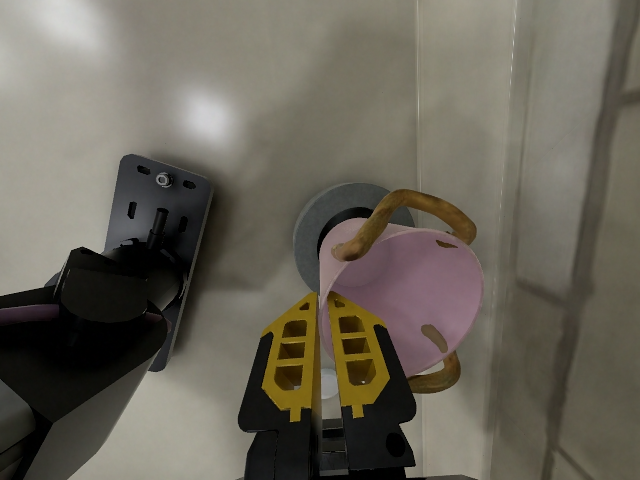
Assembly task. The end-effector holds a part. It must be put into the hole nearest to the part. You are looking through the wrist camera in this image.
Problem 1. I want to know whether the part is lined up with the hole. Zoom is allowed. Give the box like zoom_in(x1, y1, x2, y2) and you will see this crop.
zoom_in(230, 160, 450, 380)
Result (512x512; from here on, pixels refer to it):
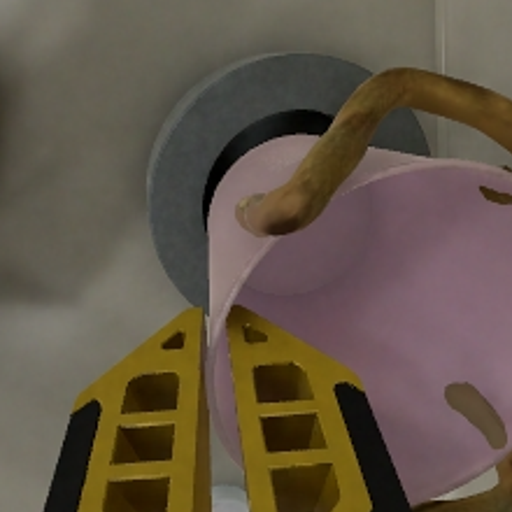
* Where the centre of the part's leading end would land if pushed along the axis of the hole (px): [289, 214]
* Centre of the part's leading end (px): [293, 219]
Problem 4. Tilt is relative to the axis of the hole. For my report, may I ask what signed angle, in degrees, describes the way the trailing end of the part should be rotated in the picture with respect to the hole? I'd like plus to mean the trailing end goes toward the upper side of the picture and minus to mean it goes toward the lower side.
+5°
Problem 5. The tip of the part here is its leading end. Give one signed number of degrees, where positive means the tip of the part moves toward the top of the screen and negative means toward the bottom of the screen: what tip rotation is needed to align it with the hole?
-5
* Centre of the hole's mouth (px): [296, 204]
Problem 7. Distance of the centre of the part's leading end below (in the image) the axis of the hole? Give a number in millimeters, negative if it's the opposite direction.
4
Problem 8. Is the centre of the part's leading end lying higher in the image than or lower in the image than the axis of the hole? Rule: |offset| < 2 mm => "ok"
Lower
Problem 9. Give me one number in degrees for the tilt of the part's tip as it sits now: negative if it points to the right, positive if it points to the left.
+2°
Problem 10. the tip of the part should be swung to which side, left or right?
right
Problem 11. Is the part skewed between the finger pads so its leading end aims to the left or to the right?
Left
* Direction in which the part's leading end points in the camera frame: [-0.17, -0.32, 0.93]
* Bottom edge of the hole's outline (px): [292, 292]
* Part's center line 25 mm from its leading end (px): [314, 245]
